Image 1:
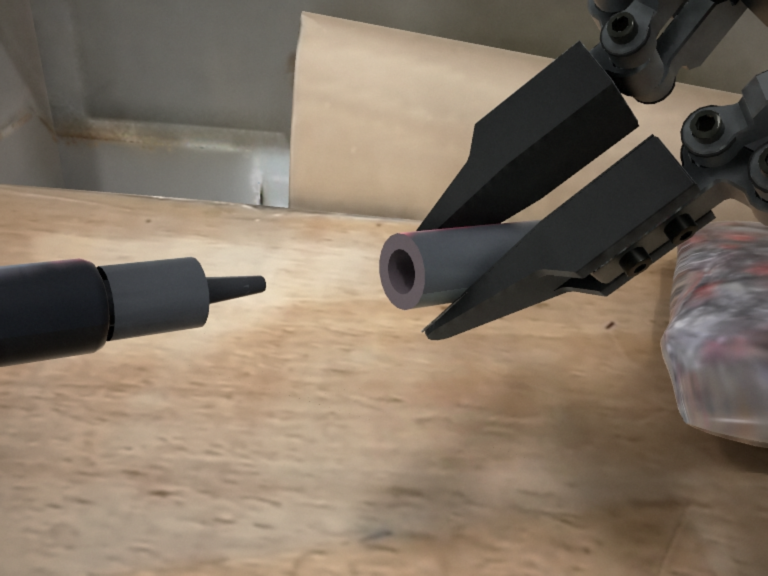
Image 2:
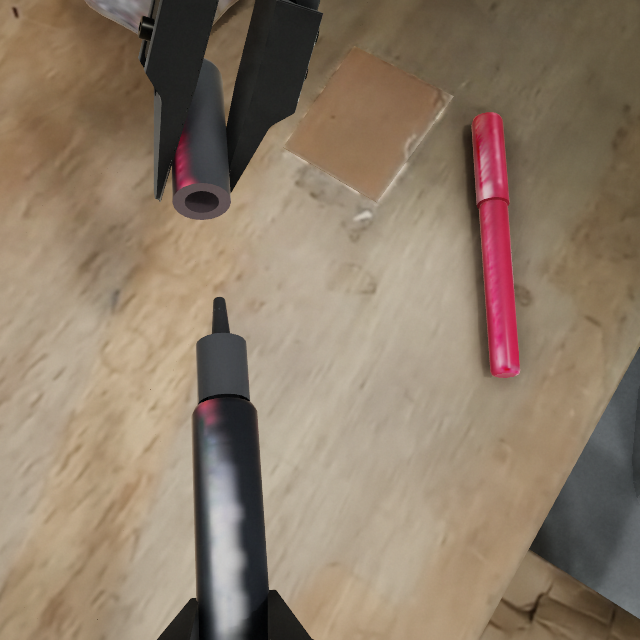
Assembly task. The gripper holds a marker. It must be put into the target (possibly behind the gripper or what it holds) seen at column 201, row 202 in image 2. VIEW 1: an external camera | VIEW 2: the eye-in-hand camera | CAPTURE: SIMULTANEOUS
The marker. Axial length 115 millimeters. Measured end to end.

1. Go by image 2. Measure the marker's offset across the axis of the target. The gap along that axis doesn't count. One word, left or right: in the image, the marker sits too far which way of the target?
right

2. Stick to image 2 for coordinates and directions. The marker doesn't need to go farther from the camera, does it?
Yes, it does.
